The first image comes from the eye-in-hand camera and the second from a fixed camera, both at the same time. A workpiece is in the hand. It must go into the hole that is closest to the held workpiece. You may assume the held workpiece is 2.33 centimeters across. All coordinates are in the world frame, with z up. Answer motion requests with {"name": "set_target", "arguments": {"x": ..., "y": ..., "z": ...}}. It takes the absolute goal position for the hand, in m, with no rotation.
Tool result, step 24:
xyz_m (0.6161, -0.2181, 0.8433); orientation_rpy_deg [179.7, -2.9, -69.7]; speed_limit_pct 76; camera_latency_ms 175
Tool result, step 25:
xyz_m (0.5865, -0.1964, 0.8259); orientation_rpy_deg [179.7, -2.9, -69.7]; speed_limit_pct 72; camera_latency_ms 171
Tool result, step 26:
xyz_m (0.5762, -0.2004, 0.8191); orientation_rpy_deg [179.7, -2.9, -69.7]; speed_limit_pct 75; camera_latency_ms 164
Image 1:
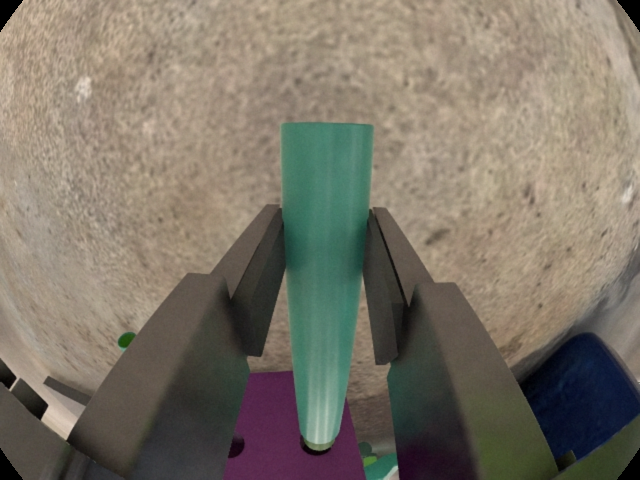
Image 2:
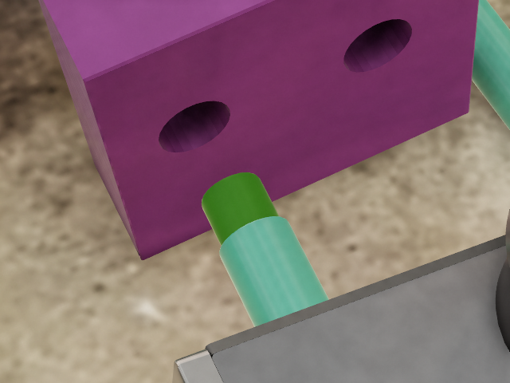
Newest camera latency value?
164 ms
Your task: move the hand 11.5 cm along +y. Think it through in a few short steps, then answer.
Now at (0.5762, -0.2004, 0.8191)
Move by (0.0000, 0.1150, 0.0000)
x: 0.5762 + 0.0000 = 0.5762
y: -0.2004 + 0.1150 = -0.0854
z: 0.8191 + 0.0000 = 0.8191
So: {"name": "set_target", "arguments": {"x": 0.5762, "y": -0.0854, "z": 0.8191}}
